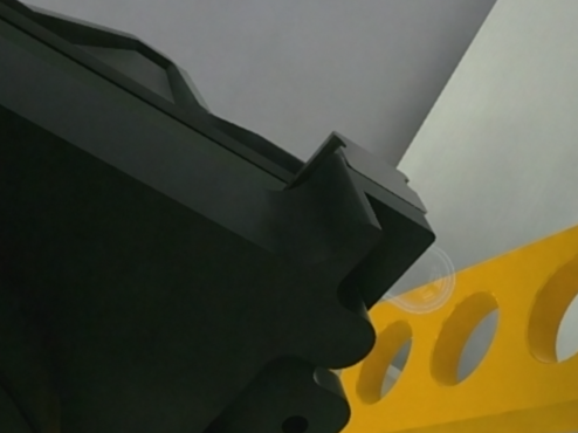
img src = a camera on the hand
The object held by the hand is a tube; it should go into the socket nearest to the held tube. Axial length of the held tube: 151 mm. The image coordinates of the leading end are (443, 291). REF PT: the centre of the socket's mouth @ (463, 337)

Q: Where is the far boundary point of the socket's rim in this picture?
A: (441, 324)
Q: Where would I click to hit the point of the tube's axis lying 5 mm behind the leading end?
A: (426, 281)
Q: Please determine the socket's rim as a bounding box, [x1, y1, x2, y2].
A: [430, 290, 497, 386]
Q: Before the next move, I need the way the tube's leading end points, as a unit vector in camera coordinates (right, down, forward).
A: [0.81, 0.47, 0.34]
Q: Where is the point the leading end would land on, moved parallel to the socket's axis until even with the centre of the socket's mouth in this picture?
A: (481, 312)
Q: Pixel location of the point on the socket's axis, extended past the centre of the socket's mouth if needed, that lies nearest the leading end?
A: (425, 316)
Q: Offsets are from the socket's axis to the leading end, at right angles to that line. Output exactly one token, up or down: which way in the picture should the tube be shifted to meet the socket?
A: down
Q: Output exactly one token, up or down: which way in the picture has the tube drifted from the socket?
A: up
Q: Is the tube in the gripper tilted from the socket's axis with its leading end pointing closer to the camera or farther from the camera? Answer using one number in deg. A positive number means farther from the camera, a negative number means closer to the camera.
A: 12.1
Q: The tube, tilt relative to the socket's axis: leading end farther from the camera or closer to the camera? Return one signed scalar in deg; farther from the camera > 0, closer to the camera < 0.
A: 12.1
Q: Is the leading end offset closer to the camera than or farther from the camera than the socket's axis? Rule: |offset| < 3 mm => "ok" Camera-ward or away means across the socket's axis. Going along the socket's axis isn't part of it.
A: ok
